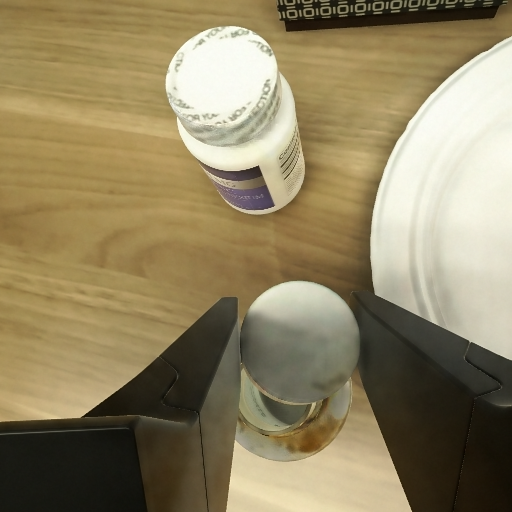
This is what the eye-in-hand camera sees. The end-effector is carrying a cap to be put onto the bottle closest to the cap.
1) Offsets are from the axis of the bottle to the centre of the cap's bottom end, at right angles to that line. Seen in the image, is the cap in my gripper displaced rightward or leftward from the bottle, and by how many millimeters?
Rightward, 8 mm
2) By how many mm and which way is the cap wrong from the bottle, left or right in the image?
8 mm right
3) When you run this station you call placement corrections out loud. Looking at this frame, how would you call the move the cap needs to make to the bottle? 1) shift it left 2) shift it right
1
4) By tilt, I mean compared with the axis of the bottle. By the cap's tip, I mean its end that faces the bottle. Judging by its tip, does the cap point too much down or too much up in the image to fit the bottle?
down
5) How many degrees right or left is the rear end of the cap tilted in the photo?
10° right.
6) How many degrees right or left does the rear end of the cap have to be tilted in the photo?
10° left.
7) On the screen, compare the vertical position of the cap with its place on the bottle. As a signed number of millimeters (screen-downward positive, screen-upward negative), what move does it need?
+11 mm
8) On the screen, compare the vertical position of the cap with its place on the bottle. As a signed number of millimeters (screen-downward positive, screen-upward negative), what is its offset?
-11 mm
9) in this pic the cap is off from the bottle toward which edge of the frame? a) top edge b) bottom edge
a
